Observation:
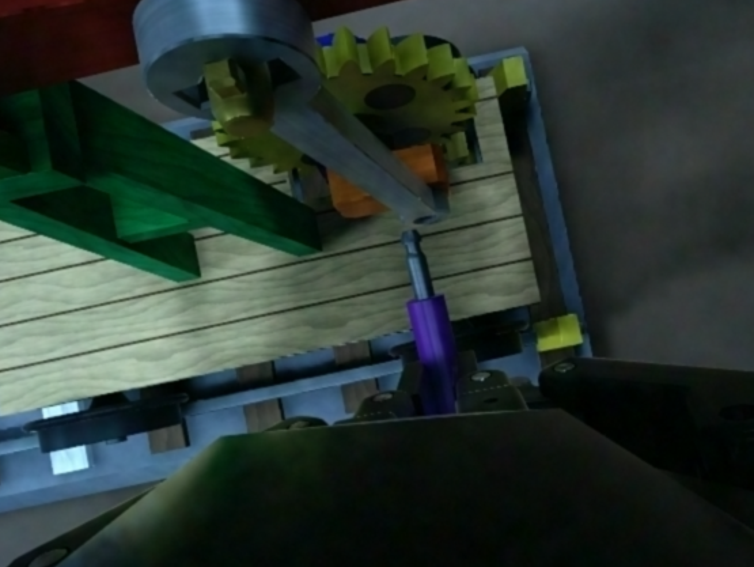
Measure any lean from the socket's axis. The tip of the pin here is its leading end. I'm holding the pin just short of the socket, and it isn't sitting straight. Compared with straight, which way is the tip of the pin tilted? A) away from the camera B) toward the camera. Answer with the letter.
B

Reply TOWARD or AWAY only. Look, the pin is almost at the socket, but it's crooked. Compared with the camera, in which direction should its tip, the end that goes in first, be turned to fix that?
AWAY

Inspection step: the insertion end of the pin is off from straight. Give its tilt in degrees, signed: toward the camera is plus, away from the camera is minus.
12°

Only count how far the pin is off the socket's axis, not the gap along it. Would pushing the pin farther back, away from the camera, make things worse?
No

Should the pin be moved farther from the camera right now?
Yes

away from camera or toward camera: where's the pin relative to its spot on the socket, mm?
toward camera, 4.9 mm

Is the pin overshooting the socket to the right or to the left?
left

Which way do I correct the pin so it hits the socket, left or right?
right
